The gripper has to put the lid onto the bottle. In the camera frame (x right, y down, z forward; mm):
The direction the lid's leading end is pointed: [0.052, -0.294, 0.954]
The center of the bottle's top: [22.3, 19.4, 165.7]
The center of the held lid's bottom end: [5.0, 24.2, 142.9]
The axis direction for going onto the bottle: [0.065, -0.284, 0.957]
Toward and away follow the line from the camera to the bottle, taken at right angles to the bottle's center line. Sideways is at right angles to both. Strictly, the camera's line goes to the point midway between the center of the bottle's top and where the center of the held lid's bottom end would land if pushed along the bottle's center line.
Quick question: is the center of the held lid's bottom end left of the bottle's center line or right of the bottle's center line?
Left

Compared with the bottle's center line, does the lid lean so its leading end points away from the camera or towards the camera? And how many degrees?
Towards, 1°

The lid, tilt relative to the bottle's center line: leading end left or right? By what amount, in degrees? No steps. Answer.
Left, 1°

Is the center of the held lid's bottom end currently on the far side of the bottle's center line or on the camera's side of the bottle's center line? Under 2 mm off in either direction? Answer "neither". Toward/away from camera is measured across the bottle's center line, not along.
Camera's side
